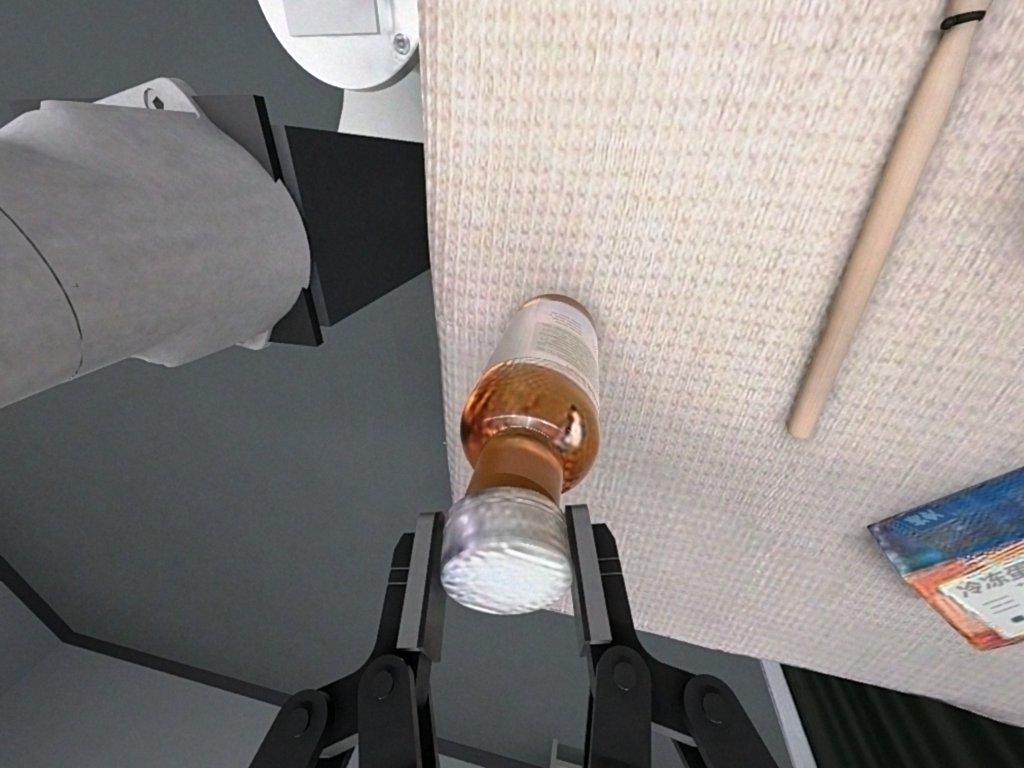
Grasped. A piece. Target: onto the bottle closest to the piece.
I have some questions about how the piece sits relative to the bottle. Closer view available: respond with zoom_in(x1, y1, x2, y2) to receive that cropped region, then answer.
zoom_in(420, 430, 620, 630)
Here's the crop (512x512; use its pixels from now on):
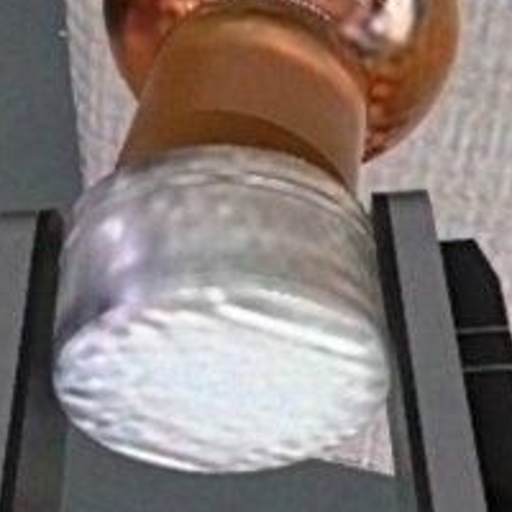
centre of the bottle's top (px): (231, 205)
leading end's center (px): (219, 249)
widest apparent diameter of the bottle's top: 250 px
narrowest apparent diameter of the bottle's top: 173 px
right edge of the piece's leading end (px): (370, 266)
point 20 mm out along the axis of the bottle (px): (196, 330)
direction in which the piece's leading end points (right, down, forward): [0.00, -0.56, 0.83]
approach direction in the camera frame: [0.21, -0.48, 0.85]
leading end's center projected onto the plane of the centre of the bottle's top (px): (231, 205)
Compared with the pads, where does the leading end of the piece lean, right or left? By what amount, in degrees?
0 degrees
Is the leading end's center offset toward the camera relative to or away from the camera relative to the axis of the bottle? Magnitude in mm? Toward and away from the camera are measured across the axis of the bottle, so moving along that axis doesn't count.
0.0 mm
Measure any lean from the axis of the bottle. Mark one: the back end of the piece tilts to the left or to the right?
right
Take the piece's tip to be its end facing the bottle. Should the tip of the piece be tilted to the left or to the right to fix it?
The tip should be tilted to the right.
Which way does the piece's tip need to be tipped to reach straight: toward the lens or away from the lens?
Away from the lens, by 2°.
